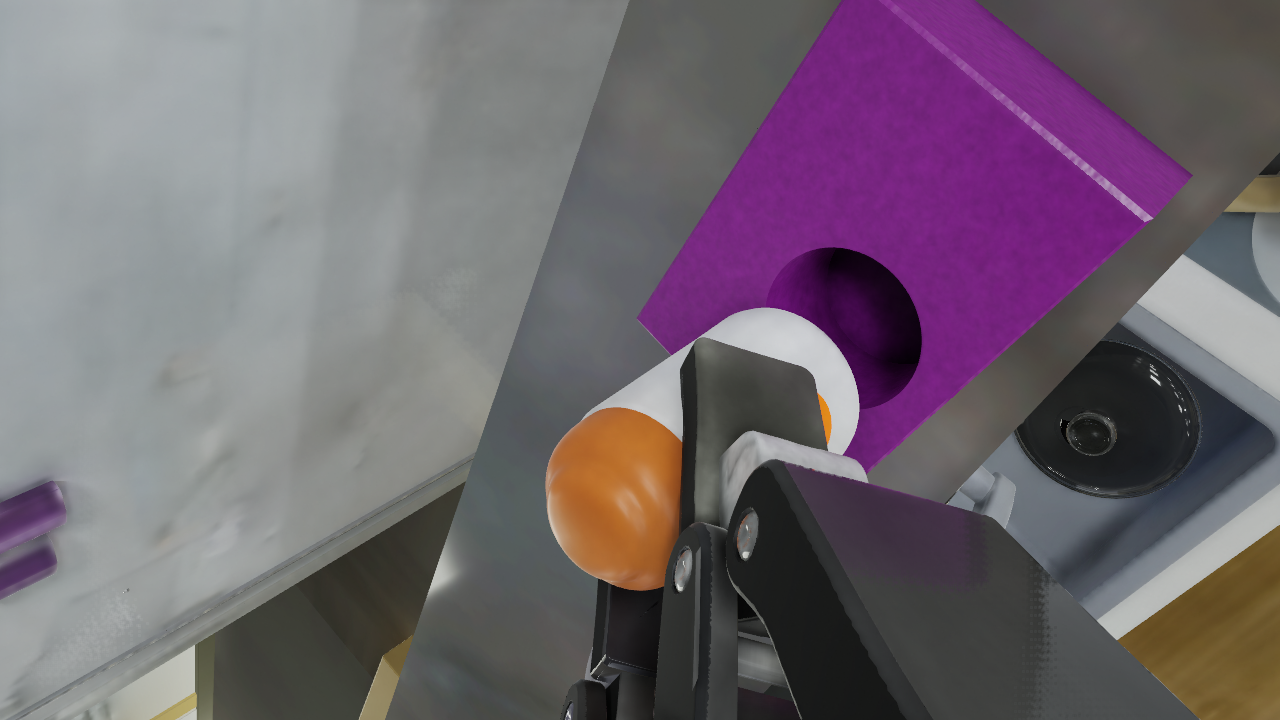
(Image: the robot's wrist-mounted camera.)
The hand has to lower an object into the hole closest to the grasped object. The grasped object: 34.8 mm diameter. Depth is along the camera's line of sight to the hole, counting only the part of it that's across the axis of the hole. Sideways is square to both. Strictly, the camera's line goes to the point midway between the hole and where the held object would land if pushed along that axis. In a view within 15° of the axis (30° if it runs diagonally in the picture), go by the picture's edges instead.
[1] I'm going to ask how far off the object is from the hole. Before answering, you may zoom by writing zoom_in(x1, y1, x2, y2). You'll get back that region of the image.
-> zoom_in(500, 180, 990, 670)
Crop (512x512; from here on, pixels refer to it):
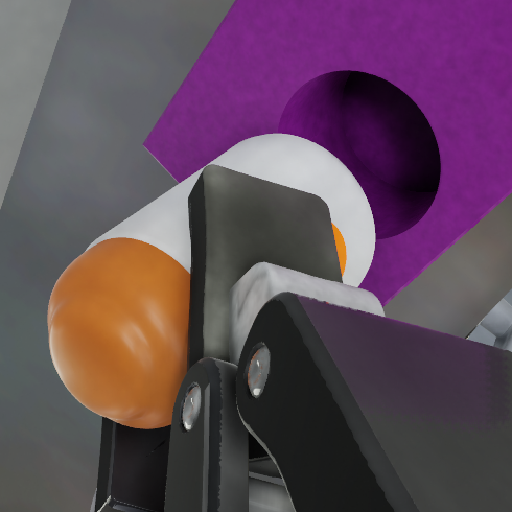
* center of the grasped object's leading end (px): x=295, y=216
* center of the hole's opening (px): x=353, y=157
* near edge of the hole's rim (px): x=421, y=110
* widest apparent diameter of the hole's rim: 178 px
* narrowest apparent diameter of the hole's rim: 153 px
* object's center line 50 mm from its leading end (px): x=129, y=337
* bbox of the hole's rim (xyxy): [277, 70, 440, 239]
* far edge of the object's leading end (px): x=240, y=253
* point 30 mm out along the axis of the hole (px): x=276, y=209
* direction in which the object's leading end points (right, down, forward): [0.61, -0.34, 0.71]
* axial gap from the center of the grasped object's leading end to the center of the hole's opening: 19.1 mm
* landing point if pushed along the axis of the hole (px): x=342, y=183
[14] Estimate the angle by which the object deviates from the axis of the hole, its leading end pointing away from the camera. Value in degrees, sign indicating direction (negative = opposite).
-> 0
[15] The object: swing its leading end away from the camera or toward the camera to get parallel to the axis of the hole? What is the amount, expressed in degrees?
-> 0 deg
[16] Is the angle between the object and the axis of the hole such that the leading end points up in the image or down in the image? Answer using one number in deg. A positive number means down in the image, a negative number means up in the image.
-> -1
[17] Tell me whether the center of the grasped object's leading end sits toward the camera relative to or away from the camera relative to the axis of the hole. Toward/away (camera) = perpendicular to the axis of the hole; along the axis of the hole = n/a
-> away
